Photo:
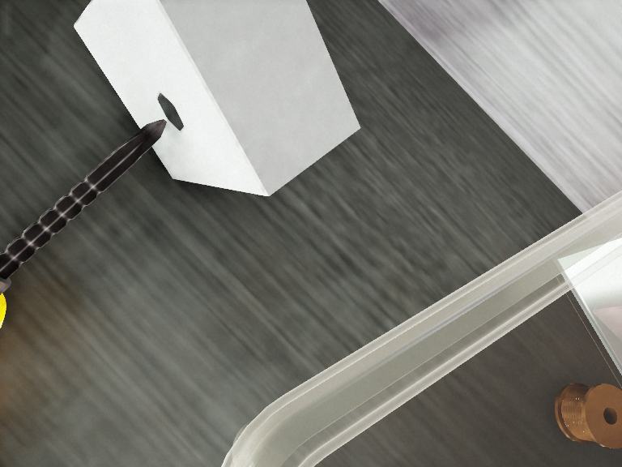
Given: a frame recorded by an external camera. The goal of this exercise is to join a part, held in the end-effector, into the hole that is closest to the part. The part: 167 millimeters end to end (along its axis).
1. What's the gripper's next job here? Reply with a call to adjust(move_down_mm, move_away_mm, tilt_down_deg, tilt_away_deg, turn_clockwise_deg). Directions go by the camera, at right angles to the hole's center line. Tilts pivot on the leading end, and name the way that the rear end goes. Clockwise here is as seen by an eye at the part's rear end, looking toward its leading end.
adjust(-1.1, -1.3, -10, -8, 0)
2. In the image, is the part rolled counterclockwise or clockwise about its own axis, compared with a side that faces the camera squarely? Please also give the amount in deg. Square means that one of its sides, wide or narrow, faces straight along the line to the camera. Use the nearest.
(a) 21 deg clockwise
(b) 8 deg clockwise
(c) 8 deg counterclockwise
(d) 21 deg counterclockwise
a
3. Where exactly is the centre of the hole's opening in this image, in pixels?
(170,112)
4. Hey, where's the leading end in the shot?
(165,120)
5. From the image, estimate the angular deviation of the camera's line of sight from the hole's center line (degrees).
73
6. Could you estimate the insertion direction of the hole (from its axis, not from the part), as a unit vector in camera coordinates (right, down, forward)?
[0.72, -0.59, 0.37]
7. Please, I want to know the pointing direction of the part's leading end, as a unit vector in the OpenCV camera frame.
[0.68, -0.71, 0.19]
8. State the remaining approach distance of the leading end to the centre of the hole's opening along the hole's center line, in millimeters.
2.1 mm
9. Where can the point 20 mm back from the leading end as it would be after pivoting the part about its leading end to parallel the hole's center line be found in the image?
(100,159)
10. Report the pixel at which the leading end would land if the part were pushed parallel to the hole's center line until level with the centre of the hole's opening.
(171,116)
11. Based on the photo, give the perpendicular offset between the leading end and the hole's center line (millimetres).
1.7
